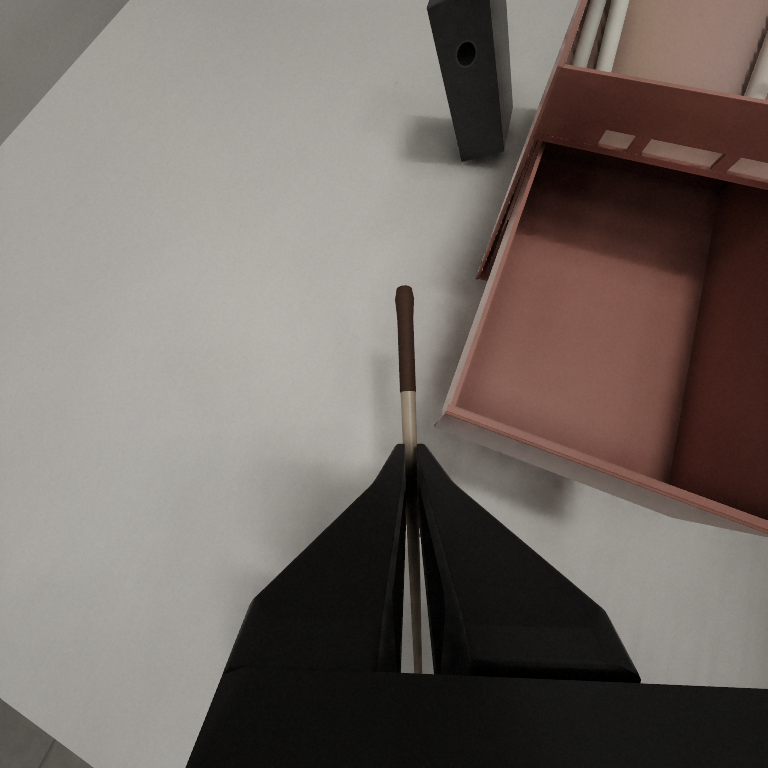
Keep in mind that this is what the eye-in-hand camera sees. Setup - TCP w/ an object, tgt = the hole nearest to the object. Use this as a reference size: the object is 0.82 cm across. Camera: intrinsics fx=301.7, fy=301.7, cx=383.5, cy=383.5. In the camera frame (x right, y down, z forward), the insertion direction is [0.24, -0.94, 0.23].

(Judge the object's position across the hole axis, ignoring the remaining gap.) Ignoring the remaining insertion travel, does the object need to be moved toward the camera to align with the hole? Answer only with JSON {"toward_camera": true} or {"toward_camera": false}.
{"toward_camera": false}
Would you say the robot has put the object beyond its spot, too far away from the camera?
No
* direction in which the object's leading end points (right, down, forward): [-0.02, -0.98, 0.21]
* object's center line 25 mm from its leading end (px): (406, 344)
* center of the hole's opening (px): (466, 54)
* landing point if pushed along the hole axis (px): (466, 50)
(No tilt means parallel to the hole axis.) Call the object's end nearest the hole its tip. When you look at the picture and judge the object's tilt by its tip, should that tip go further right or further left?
The tip should go further right.
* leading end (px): (404, 289)
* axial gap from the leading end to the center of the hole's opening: 150.9 mm
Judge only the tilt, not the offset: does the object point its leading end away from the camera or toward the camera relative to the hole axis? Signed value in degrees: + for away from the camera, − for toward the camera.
-1
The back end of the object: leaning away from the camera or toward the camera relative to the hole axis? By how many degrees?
1 deg away
